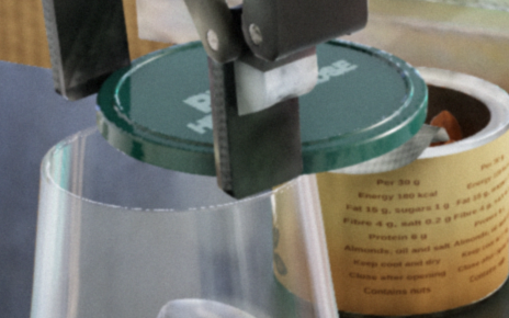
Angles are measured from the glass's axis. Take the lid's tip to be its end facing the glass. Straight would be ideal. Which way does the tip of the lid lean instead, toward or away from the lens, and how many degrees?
Away from the lens, 2°
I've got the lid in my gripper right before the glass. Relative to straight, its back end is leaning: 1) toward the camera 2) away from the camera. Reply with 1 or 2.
1
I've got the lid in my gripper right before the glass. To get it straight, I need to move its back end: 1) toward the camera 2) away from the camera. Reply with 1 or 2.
2
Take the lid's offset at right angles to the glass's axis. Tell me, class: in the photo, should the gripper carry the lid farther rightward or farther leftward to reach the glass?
It should carry it farther leftward.
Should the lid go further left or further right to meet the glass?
left
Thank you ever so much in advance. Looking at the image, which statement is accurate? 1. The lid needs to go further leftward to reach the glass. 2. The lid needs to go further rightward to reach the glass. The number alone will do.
1
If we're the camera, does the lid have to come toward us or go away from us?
toward us
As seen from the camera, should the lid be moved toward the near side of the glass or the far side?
near
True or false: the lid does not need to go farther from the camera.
True
